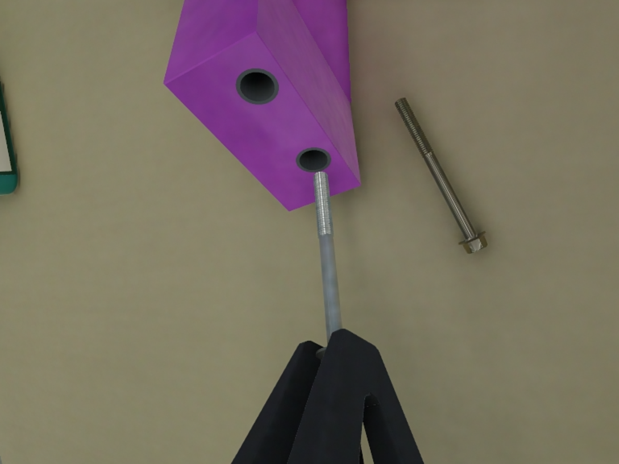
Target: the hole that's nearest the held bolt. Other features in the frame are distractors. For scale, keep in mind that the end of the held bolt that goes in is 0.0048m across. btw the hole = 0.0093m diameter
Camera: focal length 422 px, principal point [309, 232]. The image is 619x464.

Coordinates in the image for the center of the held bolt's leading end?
[320, 175]

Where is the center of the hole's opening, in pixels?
[313, 160]

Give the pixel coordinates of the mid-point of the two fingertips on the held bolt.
[337, 343]

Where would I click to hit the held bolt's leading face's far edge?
[320, 179]

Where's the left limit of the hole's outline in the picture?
[299, 161]

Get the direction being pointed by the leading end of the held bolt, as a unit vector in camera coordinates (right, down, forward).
[-0.05, -0.83, 0.55]

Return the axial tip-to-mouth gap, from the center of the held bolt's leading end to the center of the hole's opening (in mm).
4 mm

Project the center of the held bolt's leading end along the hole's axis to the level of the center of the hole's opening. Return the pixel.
[319, 166]

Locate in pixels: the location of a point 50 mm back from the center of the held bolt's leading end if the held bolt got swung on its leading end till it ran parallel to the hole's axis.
[330, 319]

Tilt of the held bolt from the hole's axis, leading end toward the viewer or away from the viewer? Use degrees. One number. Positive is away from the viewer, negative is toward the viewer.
-1

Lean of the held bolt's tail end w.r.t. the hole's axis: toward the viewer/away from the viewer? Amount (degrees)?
away, 1 degree

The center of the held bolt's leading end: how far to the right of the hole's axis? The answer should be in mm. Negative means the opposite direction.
2

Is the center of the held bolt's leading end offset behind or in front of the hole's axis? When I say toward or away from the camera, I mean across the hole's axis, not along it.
behind

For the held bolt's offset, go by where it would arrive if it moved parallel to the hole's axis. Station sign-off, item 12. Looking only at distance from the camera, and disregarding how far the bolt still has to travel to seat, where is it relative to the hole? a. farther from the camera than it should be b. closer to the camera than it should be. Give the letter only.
a
